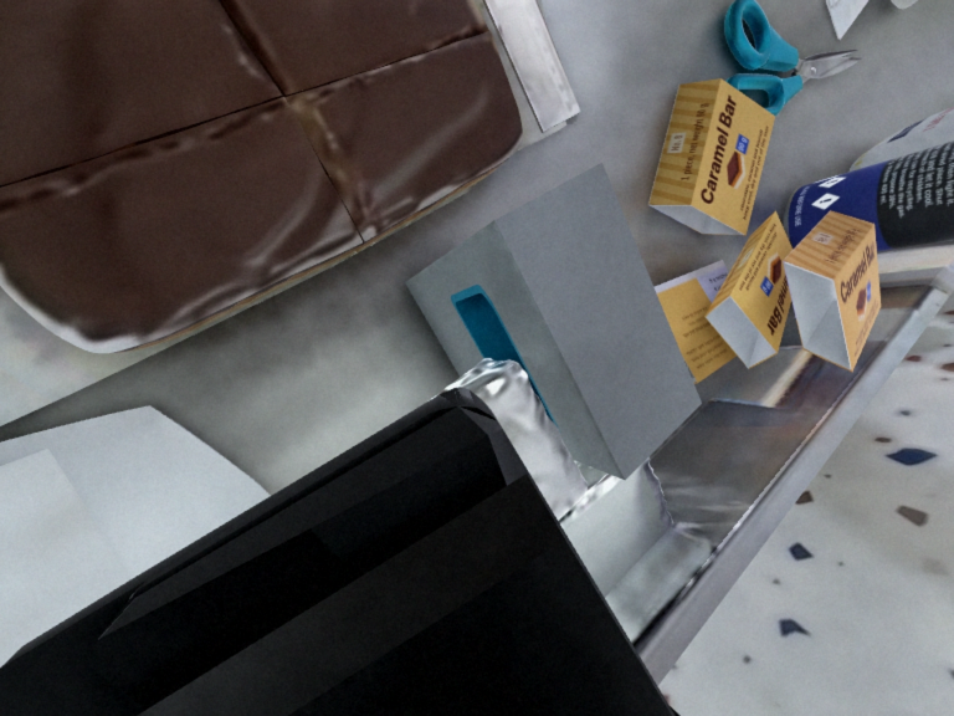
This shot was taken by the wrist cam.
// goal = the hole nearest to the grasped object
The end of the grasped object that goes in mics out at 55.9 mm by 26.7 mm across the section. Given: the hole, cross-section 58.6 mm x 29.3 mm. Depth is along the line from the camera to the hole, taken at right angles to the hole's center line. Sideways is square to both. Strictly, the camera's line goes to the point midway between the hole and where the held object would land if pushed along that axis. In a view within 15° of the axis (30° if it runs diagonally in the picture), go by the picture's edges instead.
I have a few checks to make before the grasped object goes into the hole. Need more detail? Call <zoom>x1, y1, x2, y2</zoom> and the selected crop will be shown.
<zoom>400, 200, 800, 600</zoom>
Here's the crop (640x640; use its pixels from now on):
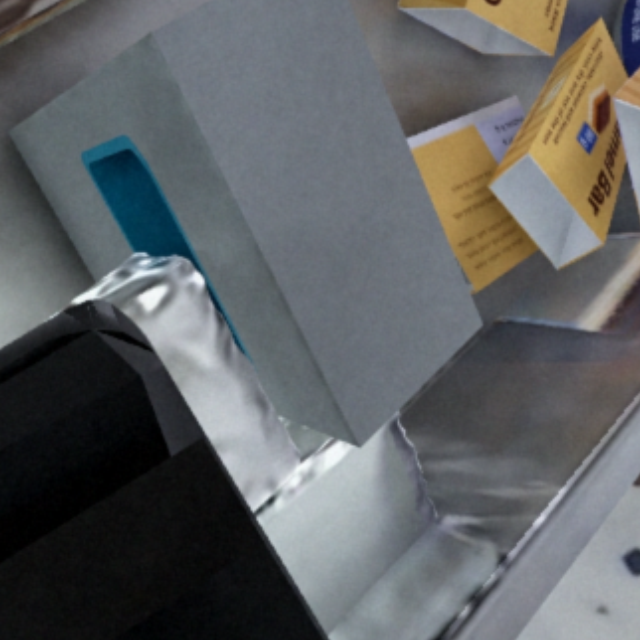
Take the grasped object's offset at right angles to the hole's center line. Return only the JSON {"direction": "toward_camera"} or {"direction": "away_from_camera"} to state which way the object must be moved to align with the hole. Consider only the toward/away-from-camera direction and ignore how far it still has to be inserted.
{"direction": "away_from_camera"}
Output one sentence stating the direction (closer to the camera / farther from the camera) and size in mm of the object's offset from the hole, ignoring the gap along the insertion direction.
The object is 7.5 mm closer to the camera.
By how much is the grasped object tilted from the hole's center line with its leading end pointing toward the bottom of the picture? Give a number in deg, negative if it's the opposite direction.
0
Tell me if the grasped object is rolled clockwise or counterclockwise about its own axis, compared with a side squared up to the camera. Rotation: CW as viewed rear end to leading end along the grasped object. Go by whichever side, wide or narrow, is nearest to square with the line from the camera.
clockwise
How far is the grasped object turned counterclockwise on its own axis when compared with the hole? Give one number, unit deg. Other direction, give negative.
-1
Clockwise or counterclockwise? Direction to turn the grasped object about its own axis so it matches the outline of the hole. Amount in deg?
counterclockwise, 1°
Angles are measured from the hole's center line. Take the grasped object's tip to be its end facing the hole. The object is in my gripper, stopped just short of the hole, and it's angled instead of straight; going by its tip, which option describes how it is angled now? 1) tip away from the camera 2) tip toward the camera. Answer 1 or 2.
2
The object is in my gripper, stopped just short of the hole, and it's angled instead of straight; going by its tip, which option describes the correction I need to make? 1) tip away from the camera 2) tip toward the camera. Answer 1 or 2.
1
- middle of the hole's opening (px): [165, 261]
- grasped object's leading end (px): [225, 350]
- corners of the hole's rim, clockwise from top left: [85, 162], [134, 146], [253, 368], [189, 348]
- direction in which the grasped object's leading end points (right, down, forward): [0.78, -0.55, 0.31]
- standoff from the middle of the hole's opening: 5.0 mm
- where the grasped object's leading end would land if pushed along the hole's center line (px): [241, 337]
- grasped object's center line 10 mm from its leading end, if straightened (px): [193, 377]
